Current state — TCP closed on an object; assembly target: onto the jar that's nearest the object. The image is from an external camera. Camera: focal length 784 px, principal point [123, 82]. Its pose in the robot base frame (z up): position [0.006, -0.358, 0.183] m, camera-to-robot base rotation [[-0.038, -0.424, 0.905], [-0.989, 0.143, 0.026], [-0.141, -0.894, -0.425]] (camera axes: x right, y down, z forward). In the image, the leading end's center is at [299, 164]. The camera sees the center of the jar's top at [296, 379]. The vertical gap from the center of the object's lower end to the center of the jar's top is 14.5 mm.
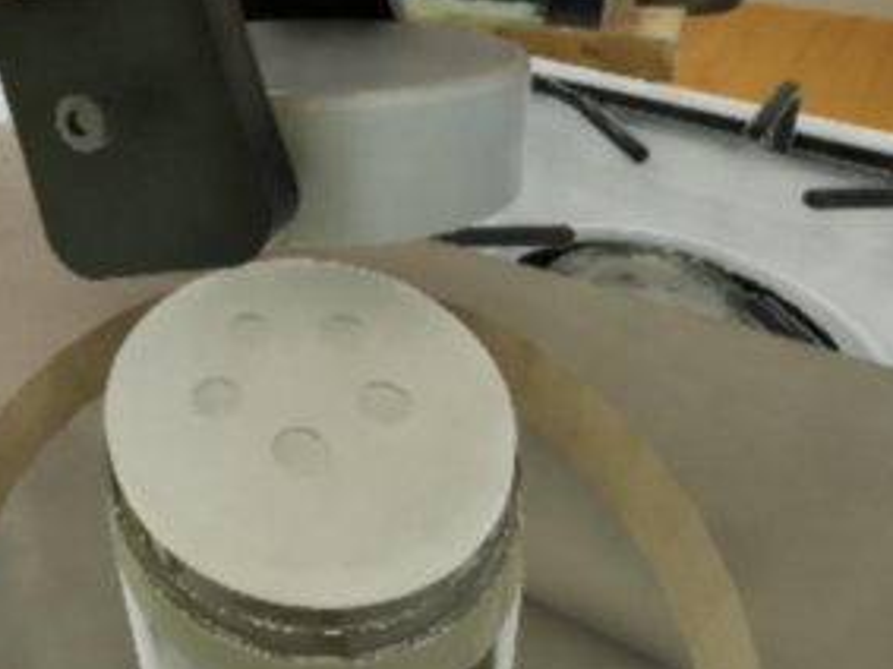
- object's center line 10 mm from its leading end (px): [299, 76]
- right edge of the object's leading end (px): [516, 166]
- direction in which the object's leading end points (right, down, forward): [0.05, 0.98, 0.21]
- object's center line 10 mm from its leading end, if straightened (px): [295, 83]
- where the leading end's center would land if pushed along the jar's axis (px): [305, 267]
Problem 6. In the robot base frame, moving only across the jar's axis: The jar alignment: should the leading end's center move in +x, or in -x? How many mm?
16.5 mm -x
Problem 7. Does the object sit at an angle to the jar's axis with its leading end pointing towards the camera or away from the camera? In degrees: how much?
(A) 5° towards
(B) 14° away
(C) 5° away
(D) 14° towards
D
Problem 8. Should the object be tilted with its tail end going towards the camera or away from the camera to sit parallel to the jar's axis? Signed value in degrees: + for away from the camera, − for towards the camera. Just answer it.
-14
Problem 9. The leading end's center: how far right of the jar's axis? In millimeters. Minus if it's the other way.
1.6
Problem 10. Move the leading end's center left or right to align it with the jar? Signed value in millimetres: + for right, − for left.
-1.6
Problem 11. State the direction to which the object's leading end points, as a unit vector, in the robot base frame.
[-0.23, 0.09, -0.97]
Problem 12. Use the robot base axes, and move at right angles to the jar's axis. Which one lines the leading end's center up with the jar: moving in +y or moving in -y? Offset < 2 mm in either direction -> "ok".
+y
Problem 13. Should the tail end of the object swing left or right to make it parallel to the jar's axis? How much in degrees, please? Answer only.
3° left
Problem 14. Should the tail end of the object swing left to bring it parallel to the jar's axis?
yes
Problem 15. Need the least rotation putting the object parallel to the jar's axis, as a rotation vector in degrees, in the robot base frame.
[-5, -13, 0]
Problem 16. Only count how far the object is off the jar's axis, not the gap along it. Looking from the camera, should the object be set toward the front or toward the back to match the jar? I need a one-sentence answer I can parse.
It should be set toward the front.
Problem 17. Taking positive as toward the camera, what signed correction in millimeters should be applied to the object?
+17.1 mm
